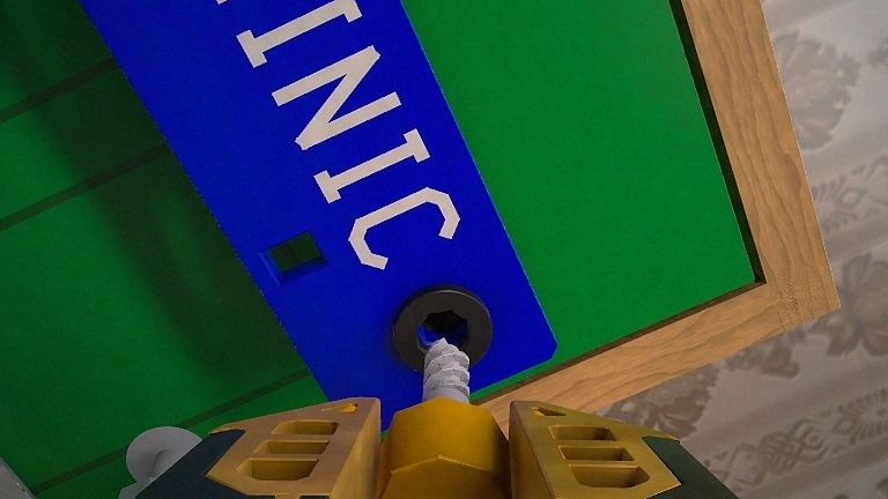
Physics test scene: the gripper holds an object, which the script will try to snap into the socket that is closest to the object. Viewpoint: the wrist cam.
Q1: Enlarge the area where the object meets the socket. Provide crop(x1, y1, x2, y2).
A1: crop(330, 289, 540, 499)
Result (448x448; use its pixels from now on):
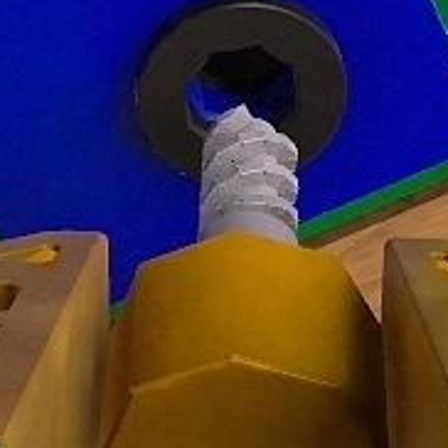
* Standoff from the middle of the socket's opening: 9.7 mm
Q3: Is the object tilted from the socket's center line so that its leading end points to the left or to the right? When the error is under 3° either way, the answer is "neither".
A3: Right
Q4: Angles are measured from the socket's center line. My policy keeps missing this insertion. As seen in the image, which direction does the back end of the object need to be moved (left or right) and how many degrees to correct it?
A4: Right, 8.2 degrees
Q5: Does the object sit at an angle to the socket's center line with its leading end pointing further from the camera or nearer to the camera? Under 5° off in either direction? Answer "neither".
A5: Nearer
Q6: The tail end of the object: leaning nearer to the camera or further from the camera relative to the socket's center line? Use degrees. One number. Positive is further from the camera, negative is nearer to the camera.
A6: 6.4
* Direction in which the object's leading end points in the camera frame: [0.02, -0.54, 0.84]
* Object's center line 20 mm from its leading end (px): (246, 267)
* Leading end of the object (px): (250, 137)
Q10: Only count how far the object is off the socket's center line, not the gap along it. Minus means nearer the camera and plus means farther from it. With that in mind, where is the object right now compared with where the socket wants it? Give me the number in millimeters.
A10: -0.9 mm
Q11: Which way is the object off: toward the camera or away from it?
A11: Toward the camera, 0.9 mm.
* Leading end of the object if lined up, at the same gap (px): (252, 144)
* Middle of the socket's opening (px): (243, 98)
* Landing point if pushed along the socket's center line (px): (240, 92)
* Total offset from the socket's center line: 0.9 mm
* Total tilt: 10.4°
